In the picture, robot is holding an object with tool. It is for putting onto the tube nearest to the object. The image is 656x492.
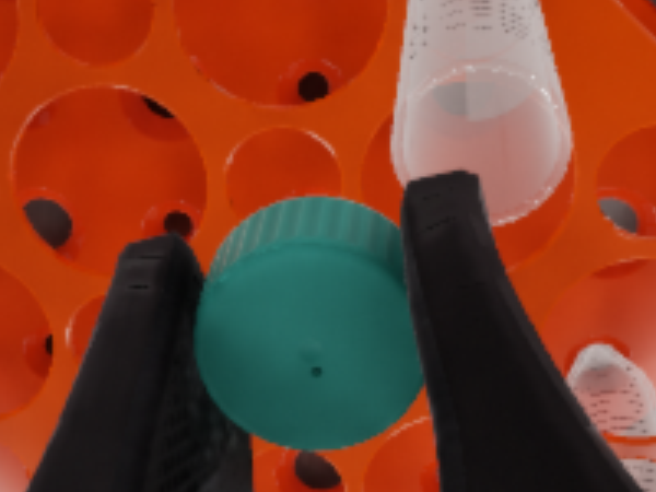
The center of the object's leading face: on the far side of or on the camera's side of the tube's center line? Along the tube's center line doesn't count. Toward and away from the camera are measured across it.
far side
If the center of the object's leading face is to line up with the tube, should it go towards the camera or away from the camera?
towards
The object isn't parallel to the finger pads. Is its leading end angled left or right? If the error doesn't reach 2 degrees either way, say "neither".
neither
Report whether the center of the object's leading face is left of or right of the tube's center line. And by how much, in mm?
left, 13.8 mm
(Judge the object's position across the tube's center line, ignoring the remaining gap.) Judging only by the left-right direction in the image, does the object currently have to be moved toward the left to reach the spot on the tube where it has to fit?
No
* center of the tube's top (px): [480, 145]
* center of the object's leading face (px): [318, 301]
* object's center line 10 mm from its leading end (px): [310, 348]
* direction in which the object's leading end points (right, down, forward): [0.16, -0.44, 0.88]
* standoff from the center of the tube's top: 9.4 mm
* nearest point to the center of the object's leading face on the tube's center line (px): [482, 177]
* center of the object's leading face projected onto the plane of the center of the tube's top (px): [325, 264]
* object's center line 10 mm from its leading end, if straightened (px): [308, 347]
